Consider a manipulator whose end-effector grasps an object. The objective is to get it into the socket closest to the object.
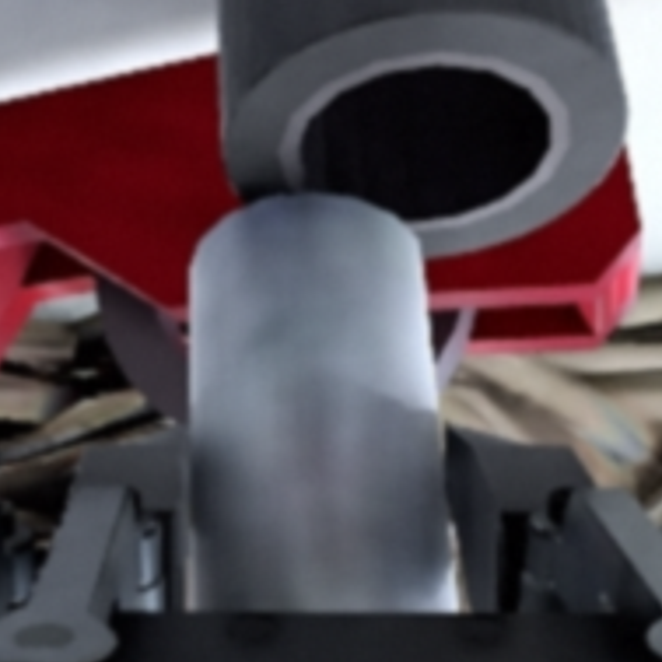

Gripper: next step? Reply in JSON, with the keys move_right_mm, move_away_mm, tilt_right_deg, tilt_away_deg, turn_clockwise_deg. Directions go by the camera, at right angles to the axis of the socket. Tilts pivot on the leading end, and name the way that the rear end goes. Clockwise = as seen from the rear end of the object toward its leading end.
{"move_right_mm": 19.0, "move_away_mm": -21.2, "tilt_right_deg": 1, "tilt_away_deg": 3, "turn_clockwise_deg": 0}
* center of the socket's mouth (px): x=424, y=148
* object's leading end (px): x=306, y=256
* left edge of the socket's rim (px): x=296, y=161
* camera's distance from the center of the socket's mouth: 23.4 cm
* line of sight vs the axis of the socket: 53°
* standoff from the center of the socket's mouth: 2.4 mm
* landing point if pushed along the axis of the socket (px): x=305, y=243
